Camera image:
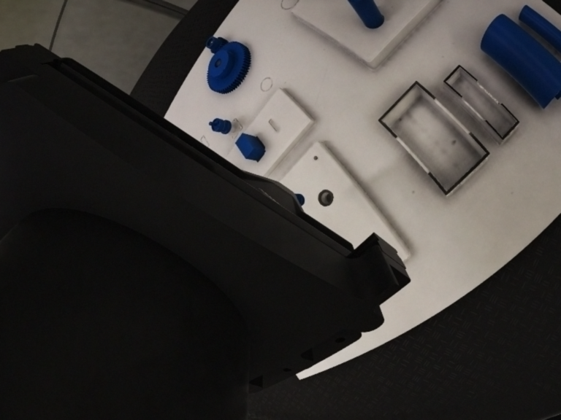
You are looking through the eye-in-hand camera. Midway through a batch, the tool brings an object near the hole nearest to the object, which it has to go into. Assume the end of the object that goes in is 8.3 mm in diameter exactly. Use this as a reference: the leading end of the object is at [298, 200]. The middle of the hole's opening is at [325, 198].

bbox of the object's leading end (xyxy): [293, 193, 304, 206]
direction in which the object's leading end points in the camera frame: [0.51, -0.05, 0.86]
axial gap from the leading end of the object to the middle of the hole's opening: 40.0 mm
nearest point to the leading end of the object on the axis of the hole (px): [296, 197]
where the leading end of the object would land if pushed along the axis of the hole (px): [327, 200]

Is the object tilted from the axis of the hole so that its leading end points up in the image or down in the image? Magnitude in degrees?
Can't tell exactly from this view: probably between 7 degrees up and 40 degrees down. I'd look again from closer, or from another side.

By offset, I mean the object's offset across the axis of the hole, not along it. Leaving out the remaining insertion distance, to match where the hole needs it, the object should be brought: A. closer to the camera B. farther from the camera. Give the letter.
B

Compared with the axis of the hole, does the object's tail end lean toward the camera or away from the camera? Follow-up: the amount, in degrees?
Can't tell exactly from this view: probably between 44 degrees toward and 4 degrees away. A closer look or another angle would help.
